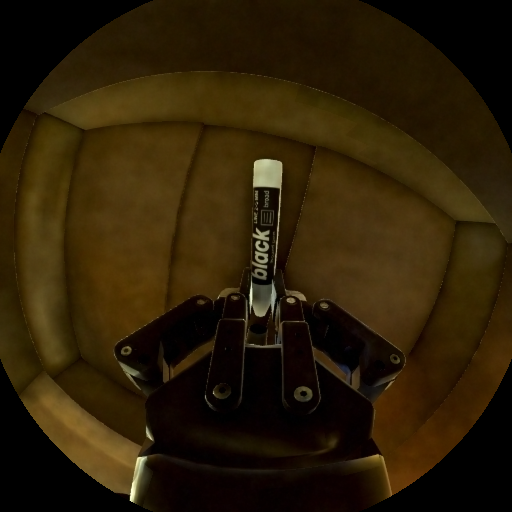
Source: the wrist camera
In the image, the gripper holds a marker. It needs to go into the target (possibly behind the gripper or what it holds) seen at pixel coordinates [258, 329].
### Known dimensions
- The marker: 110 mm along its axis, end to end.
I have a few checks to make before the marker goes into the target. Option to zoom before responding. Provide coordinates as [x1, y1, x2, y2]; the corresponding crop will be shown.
[190, 260, 300, 370]
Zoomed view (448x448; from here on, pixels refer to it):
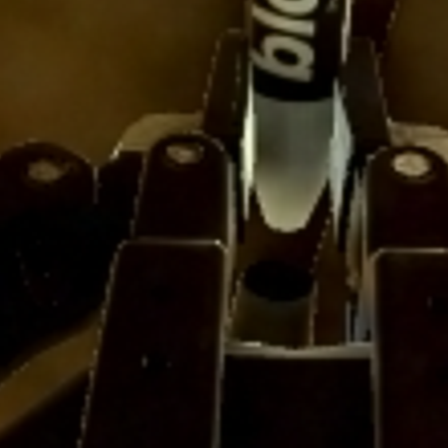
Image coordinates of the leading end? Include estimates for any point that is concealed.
(286, 219)
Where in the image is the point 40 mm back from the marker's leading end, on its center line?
(298, 20)
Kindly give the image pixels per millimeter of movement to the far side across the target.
2.6
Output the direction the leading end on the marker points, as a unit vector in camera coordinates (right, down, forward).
[-0.04, 0.96, 0.26]
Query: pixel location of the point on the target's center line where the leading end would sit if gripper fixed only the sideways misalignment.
(286, 218)
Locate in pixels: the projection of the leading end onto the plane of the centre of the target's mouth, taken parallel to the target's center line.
(277, 281)
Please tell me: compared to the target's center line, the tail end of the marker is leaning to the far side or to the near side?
Near side
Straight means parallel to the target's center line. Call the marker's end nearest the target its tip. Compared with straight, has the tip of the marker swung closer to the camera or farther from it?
farther
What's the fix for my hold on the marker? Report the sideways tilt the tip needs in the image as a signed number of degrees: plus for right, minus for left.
-4°
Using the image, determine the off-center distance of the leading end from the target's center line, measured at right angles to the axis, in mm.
0.2 mm
